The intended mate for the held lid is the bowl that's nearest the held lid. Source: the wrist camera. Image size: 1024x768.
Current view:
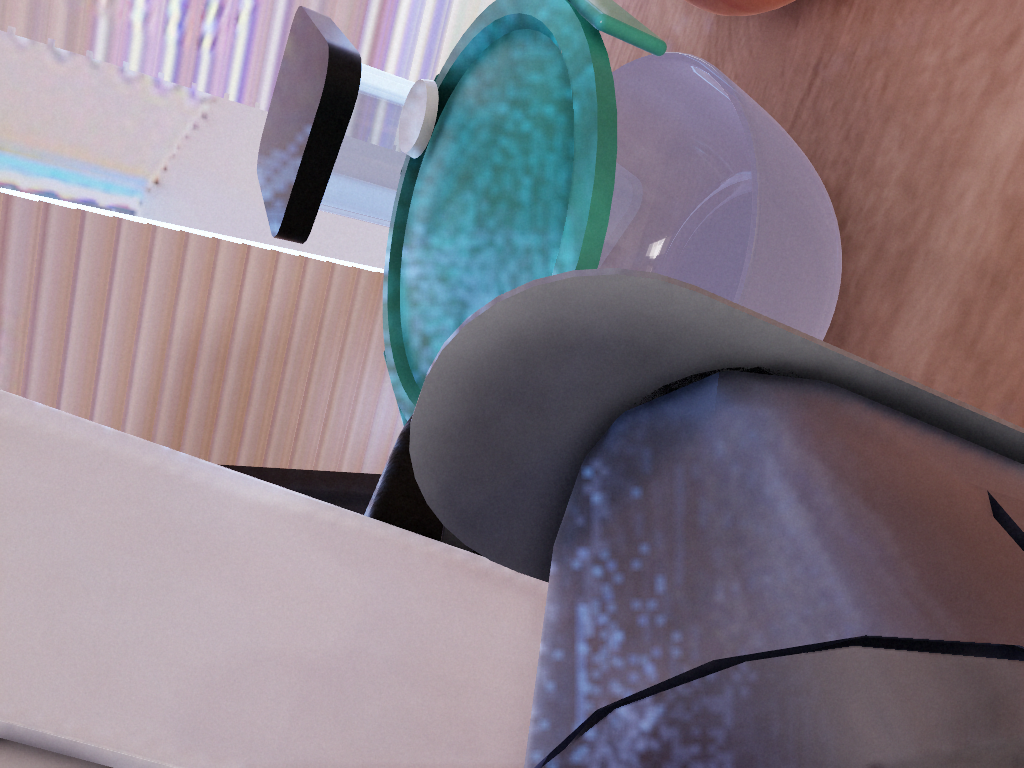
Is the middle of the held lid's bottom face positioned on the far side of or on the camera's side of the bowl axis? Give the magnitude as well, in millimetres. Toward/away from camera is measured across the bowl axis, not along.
6.6 mm to the far side
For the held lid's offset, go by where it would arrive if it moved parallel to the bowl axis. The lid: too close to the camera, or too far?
Too far
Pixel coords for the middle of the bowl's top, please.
(599, 257)
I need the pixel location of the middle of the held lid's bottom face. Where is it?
(525, 239)
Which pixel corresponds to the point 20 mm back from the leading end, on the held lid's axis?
(473, 226)
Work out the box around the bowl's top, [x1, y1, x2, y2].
[500, 51, 758, 456]
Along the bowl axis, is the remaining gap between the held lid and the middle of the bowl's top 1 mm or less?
no
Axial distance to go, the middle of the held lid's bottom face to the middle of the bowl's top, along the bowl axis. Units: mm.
26.7 mm
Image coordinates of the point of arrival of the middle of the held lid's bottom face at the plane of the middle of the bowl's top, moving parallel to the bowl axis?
(589, 256)
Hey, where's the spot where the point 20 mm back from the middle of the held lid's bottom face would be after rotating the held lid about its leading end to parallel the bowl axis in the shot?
(473, 225)
